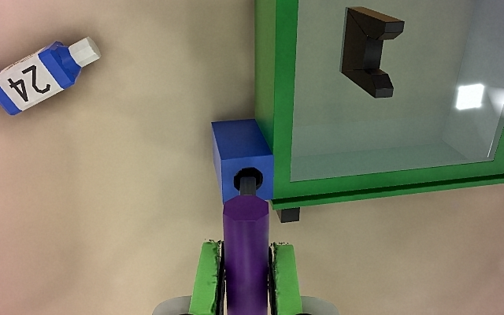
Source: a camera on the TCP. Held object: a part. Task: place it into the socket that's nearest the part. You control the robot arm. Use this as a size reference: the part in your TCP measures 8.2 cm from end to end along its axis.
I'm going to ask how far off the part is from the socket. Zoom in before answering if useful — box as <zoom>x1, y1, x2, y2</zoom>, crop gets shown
<zoom>210, 130, 310, 230</zoom>
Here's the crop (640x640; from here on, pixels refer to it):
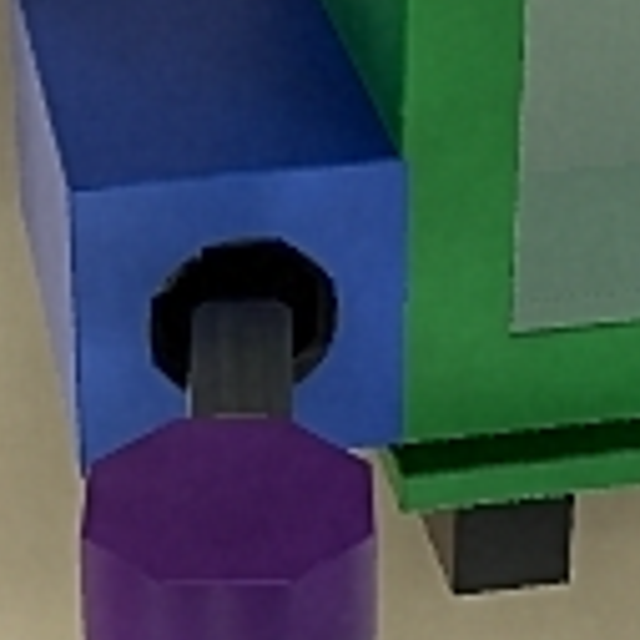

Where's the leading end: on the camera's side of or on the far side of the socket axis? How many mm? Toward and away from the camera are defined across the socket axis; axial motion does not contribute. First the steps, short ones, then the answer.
Leading end at (242, 330), socket at (243, 322)
Gap along the axis ≈ 1.0 mm
Pushed straight in, it lands at (240, 324)
Its miss has a component of 0.6 px away from the camera
Scale that way ≈ 10.21 px/mm
Offset = 0.6 / 10.21 = 0.1 mm
Answer: Far side, 0.1 mm

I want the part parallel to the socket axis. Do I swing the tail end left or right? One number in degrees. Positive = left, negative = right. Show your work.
Leading end at (242, 330)
30 mm back along its center line: (240, 542)
If it were straight, that would be at (316, 544)
The difference has a component of 71.5 px left
At about 13.88 px/mm, that's 71.5 / 13.88 = 5.2 mm
Its tail end leans asin(5.2 / 30) = 10° that way, so its leading end points right
Answer: -10

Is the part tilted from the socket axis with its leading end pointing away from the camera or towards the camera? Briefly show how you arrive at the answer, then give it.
Leading end at (242, 330)
30 mm back along its center line: (240, 542)
If it were straight, that would be at (316, 544)
The difference has a component of 22.2 px towards the camera
At about 11.1 px/mm, that's 22.2 / 11.1 = 2.0 mm
Its tail end leans asin(2.0 / 30) = 4° that way, so its leading end points away from the camera
Answer: Away

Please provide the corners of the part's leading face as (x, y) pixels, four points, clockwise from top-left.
(199, 293), (285, 293), (285, 366), (200, 367)

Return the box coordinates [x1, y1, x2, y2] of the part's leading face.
[199, 293, 285, 367]

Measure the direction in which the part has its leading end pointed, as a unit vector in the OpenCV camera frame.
[0.00, -0.46, 0.89]

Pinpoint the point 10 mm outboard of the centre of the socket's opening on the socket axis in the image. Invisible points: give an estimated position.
(266, 387)

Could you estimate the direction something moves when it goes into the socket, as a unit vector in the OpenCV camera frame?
[-0.19, -0.46, 0.87]

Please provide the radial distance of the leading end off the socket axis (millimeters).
0.3 mm
